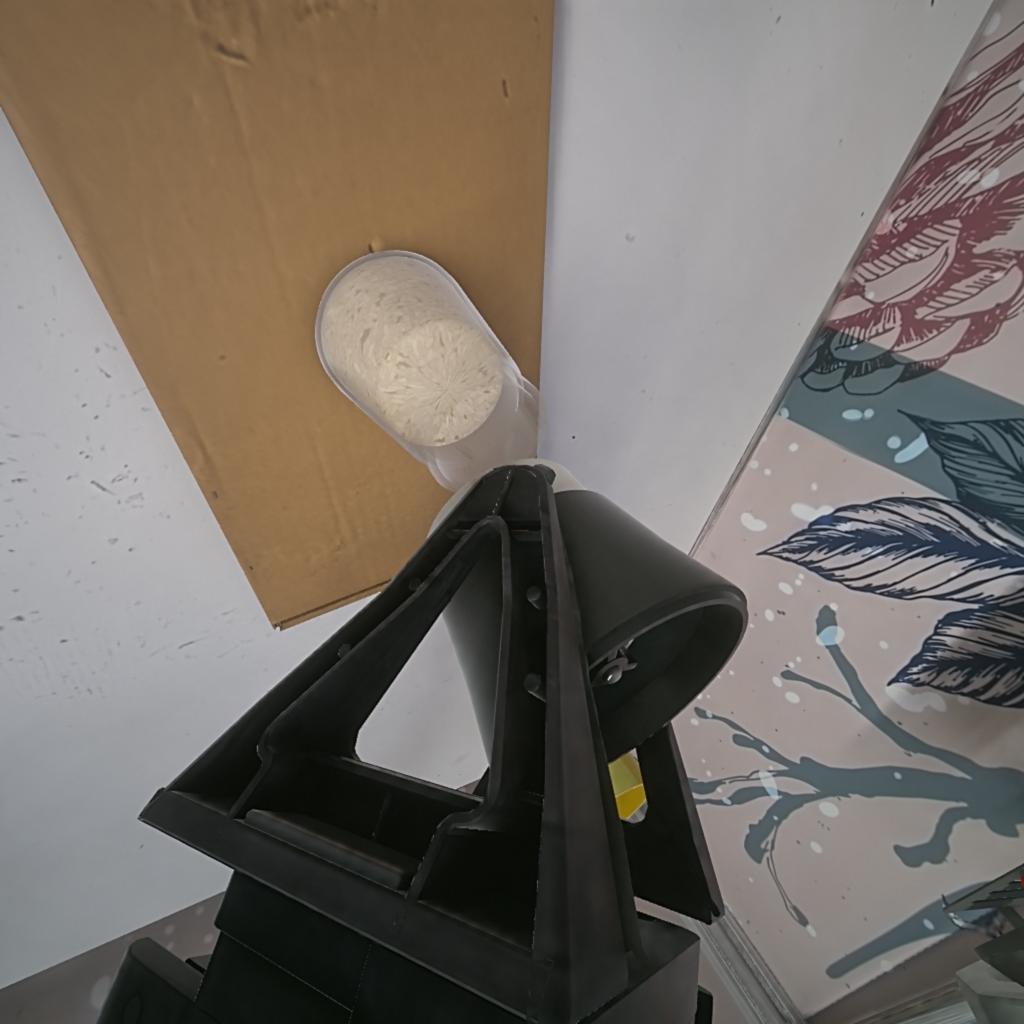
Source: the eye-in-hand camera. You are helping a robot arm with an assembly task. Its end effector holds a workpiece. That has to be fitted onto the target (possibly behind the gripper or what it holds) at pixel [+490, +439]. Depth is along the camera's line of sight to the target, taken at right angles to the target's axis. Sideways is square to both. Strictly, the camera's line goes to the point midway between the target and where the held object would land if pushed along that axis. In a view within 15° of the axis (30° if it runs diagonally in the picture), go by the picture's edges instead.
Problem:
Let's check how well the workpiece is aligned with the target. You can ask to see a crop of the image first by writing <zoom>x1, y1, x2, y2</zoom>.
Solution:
<zoom>290, 340, 760, 810</zoom>
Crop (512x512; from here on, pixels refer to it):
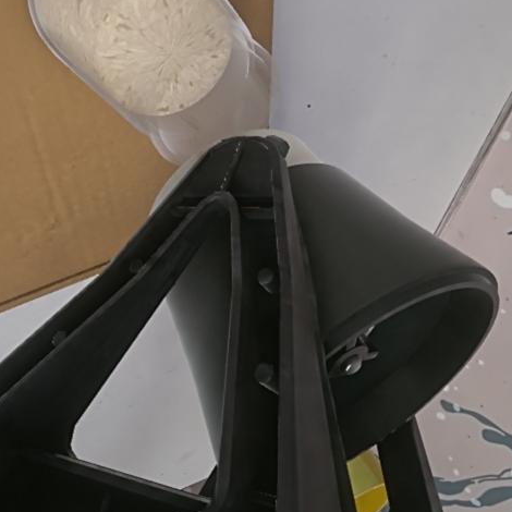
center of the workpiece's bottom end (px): (234,207)
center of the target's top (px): (218,108)
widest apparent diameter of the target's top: 148 px
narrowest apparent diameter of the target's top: 110 px
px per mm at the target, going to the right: 3.7
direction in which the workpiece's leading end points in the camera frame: [-0.48, -0.61, 0.64]
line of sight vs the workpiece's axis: 52 degrees
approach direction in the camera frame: [-0.48, -0.59, 0.65]
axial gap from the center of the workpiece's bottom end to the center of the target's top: 26.7 mm
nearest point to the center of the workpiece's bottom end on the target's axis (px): (268,164)
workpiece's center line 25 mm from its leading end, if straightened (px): (288,277)
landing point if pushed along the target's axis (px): (188,148)

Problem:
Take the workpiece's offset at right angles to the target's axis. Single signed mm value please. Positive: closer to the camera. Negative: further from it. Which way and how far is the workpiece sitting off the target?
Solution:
-4.5

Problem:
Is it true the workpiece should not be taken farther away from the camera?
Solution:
Yes

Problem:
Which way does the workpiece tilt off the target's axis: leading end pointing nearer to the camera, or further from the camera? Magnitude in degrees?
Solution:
1 degree nearer
